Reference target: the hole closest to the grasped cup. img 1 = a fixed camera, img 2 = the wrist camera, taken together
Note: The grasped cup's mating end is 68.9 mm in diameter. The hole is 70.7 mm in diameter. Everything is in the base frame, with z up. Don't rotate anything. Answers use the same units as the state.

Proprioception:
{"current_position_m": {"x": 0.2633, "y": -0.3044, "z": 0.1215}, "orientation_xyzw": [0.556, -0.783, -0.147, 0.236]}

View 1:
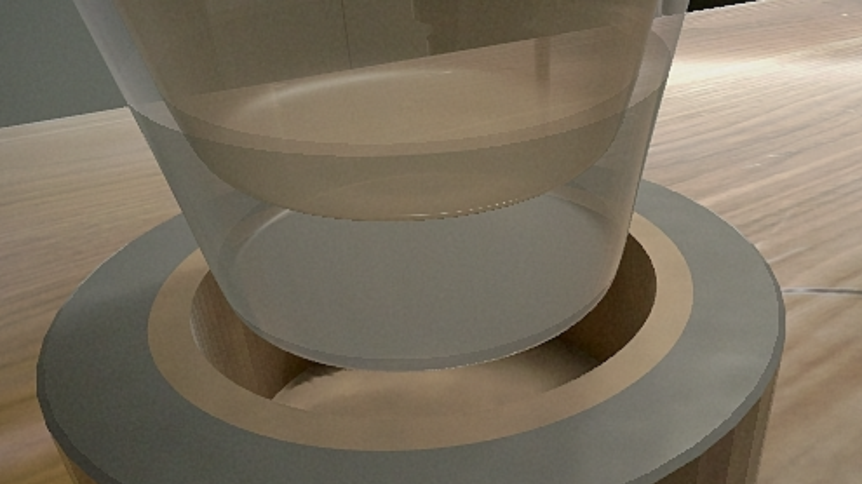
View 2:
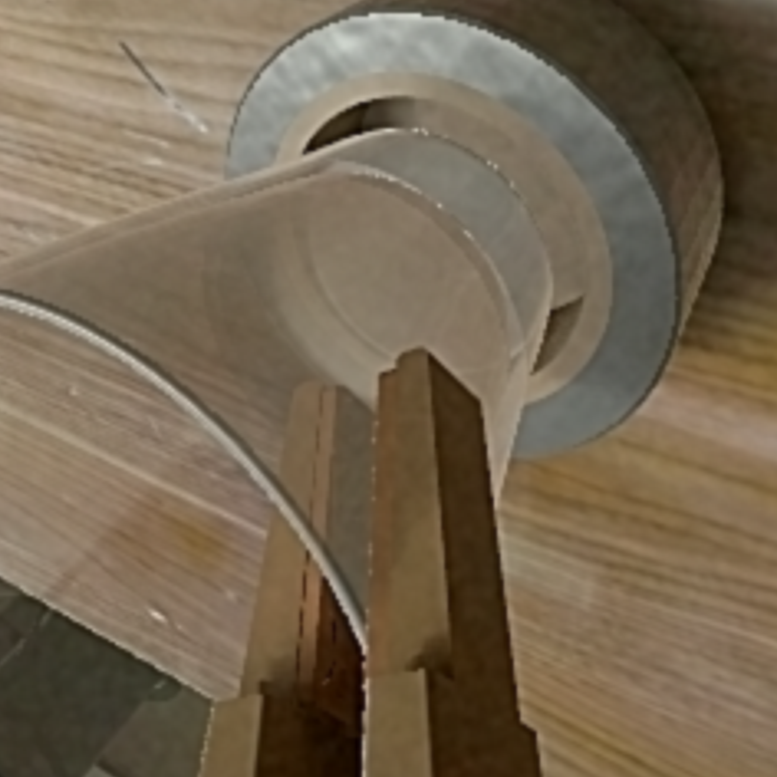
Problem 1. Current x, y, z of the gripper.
{"x": 0.2633, "y": -0.3044, "z": 0.1215}

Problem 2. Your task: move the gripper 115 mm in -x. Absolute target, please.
{"x": 0.1483, "y": -0.3044, "z": 0.1215}
